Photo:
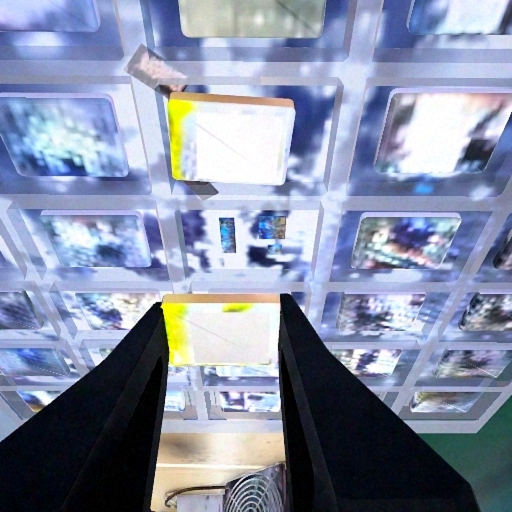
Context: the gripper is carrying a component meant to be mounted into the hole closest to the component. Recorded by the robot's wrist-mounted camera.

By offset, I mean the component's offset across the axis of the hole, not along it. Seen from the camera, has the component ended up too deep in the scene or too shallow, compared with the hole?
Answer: Too shallow
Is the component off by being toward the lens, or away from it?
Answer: Toward the lens, 4.4 mm.
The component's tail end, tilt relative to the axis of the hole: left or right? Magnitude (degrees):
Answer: 0 degrees
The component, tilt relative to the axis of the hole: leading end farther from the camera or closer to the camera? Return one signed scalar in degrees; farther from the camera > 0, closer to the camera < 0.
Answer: 9
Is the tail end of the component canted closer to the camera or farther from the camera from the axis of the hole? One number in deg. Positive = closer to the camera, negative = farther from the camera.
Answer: 9
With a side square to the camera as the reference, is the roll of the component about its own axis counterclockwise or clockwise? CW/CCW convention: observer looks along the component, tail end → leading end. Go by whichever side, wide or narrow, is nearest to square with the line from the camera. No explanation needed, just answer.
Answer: Counterclockwise
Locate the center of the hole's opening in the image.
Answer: (249, 248)
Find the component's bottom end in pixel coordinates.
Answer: (223, 324)
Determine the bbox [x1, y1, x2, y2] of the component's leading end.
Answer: [162, 291, 282, 353]
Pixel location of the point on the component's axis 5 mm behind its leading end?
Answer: (223, 337)
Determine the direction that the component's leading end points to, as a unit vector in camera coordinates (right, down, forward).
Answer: [-0.01, -0.65, 0.76]
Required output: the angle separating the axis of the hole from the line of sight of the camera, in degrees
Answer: 49 degrees
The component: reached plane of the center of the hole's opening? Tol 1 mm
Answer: No
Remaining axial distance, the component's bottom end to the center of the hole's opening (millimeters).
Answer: 32.7 mm
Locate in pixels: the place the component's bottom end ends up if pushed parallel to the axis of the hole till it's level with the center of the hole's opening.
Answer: (227, 239)
